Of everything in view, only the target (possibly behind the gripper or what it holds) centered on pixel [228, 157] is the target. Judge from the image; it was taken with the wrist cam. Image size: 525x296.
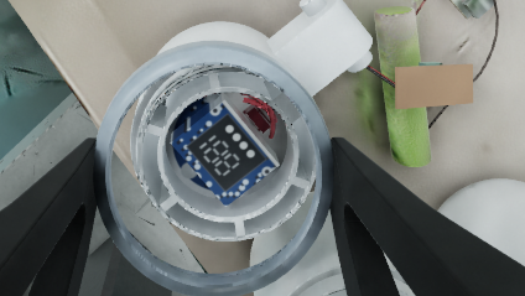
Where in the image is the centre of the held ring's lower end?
(212, 156)

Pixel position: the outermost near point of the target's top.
(218, 67)

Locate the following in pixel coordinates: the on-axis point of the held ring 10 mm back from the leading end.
(213, 169)

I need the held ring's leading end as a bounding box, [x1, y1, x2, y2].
[98, 40, 327, 279]

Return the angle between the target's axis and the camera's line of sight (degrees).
28 deg

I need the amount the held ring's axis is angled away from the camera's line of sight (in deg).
17 deg

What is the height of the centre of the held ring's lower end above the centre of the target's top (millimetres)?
9 mm

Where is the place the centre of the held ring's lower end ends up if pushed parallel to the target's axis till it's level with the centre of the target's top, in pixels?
(211, 140)

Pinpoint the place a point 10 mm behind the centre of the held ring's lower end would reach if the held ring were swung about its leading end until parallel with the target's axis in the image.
(214, 178)

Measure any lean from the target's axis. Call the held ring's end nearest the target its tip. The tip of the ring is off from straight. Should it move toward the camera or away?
toward

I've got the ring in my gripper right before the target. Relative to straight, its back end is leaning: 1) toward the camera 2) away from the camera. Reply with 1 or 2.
1

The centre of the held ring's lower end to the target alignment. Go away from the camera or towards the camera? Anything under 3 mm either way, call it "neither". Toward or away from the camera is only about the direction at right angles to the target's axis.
away

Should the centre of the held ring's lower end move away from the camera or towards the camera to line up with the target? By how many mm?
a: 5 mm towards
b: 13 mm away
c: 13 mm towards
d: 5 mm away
d
